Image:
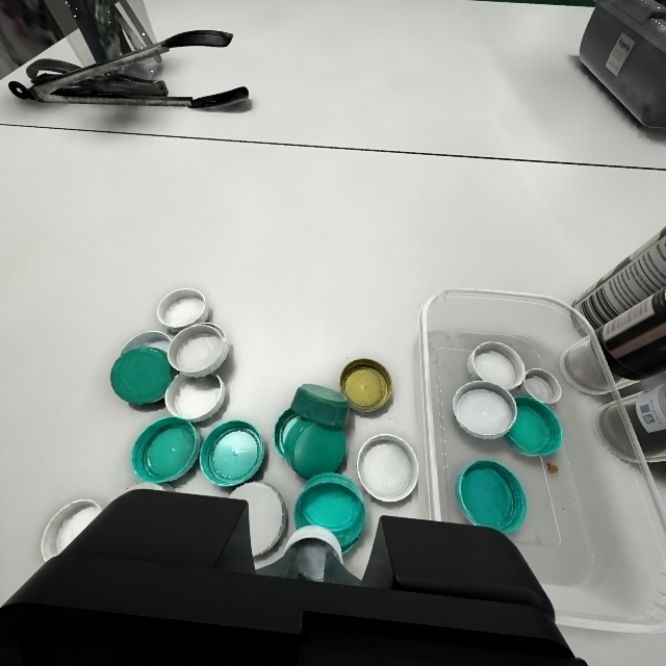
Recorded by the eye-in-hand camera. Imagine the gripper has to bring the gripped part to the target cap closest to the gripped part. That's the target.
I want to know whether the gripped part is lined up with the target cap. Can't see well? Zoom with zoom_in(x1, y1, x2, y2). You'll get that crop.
zoom_in(250, 410, 450, 610)
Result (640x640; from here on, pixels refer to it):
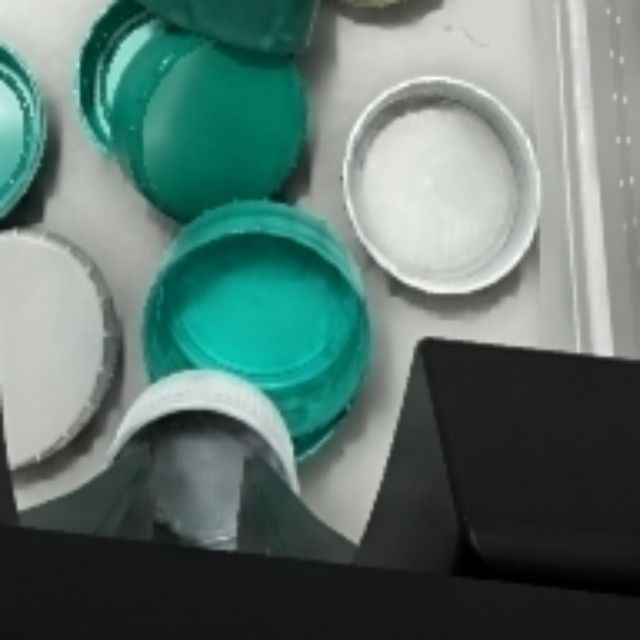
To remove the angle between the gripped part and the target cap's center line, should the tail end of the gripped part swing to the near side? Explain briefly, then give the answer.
If it were straight, the gripped part would be seen about 44° from end-on
It's seen about 36° from end-on
Its tail end leans 44 - 36 = 8° to the near side, so its leading end points to the far side
Final answer: No
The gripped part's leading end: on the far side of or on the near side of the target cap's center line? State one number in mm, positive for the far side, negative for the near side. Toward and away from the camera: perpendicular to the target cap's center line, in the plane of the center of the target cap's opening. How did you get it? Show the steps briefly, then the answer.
Leading end at [205, 452], target cap at [255, 338]
Gap along the axis ≈ 27.3 mm
Pushed straight in, it lands at [224, 320]
Its miss has a component of 13.8 px to the near side
Scale that way ≈ 5.21 px/mm
Offset = 13.8 / 5.21 = 2.6 mm
Final answer: -2.6
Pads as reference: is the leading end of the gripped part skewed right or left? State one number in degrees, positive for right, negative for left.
2
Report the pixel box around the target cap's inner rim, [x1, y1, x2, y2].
[146, 234, 365, 440]
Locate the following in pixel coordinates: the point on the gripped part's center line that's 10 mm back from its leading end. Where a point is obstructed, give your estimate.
[197, 506]
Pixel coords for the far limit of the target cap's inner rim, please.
[243, 439]
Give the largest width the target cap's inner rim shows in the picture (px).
220 px
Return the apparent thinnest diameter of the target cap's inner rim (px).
200 px
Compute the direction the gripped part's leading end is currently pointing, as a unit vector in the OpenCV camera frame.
[0.04, 0.02, 1.00]
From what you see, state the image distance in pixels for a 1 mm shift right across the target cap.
5.7
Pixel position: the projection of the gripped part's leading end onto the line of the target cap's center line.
[242, 475]
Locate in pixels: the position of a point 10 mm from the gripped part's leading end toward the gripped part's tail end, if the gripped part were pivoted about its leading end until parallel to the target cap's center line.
[195, 515]
